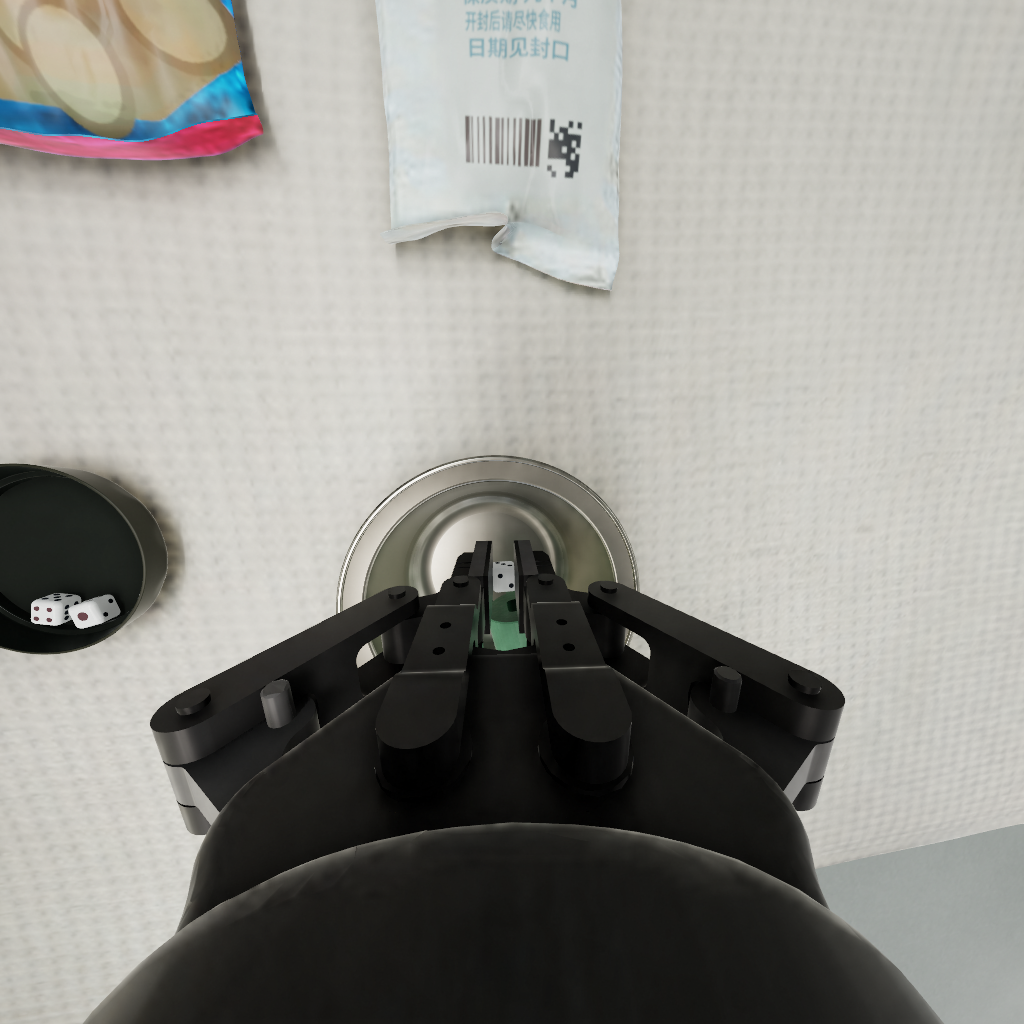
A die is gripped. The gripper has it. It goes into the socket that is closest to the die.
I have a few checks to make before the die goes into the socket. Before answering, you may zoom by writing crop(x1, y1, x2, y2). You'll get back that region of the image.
crop(470, 540, 570, 640)
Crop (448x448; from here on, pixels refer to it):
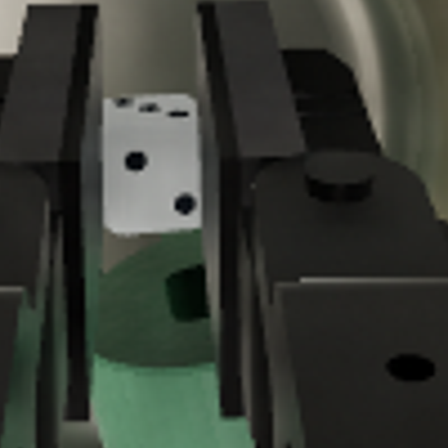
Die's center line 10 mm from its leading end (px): (150,120)
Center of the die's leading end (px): (152,216)
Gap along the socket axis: 9.5 mm
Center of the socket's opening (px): (226,283)

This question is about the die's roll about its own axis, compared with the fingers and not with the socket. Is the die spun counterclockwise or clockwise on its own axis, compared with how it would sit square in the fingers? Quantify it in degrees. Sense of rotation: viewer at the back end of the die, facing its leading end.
Counterclockwise, 9°

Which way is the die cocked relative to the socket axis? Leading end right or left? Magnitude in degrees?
Left, 13°

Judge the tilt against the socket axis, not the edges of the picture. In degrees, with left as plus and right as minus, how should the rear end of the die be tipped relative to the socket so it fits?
+13°

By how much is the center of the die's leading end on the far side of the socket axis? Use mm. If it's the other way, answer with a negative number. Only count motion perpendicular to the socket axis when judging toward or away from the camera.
-1.3

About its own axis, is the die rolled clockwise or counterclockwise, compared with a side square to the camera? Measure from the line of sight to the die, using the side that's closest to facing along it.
Counterclockwise
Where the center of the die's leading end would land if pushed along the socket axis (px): (175,302)
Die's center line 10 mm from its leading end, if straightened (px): (127,123)
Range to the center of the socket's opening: 17.0 cm
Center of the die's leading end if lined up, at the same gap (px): (204,197)
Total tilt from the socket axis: 13°
